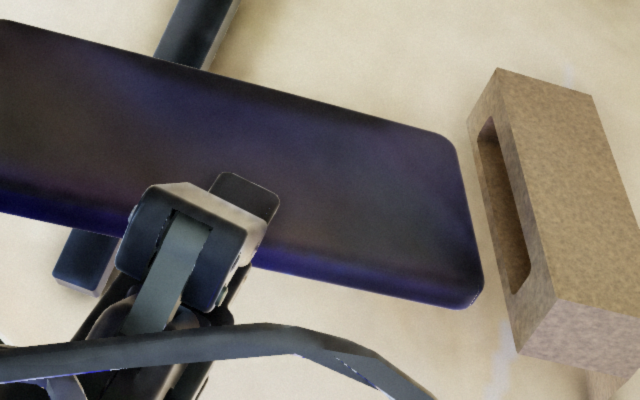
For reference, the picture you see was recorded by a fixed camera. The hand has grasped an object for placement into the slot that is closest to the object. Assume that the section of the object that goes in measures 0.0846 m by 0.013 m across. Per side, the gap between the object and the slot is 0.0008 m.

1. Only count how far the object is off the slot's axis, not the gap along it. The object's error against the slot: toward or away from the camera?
Away
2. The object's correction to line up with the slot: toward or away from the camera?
Toward
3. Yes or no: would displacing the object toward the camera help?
Yes
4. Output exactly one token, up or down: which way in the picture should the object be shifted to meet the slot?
up
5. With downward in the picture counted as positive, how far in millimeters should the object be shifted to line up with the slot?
-11 mm
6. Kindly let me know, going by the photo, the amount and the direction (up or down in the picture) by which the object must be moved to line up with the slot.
Up, 11 mm
